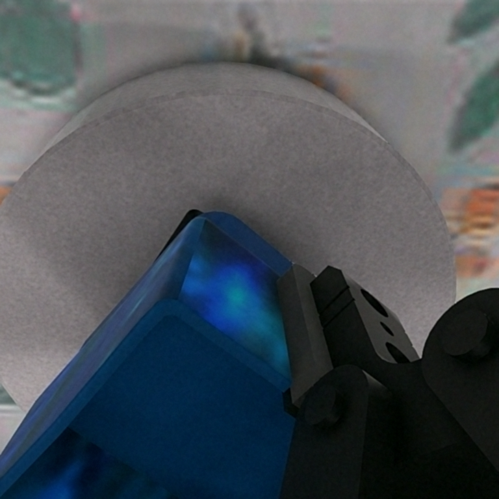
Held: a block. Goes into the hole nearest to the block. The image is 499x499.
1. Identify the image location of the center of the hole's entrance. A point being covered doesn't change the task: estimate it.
(225, 330)
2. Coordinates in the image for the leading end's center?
(228, 354)
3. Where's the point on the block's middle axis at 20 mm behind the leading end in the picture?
(221, 405)
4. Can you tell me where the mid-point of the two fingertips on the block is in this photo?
(215, 407)
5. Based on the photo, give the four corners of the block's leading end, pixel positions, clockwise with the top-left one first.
(212, 195), (394, 347), (240, 480), (67, 361)
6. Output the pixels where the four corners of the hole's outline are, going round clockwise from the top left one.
(192, 204), (363, 302), (251, 427), (88, 357)
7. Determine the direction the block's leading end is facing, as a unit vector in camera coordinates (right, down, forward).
[0.03, -0.37, 0.93]
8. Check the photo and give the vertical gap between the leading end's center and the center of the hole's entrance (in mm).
27.5
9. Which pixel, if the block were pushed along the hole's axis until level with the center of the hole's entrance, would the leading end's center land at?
(223, 294)
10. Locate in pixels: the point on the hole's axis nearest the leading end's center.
(230, 393)
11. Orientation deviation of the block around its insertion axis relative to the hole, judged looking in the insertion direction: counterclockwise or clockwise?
clockwise
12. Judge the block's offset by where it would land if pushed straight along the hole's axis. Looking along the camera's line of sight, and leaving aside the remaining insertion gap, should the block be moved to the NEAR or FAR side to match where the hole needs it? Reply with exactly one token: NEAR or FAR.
FAR
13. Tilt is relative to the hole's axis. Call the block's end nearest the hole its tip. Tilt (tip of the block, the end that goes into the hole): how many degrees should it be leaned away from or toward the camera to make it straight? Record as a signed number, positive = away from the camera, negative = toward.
-7°
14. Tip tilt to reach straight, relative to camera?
7° toward the camera.
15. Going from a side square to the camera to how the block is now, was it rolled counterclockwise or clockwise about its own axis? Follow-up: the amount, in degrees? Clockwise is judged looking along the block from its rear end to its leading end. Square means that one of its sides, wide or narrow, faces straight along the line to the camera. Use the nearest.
34 deg clockwise
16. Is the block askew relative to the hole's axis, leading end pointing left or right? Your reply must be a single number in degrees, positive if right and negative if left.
+6
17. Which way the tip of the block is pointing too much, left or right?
It points too much to the right.
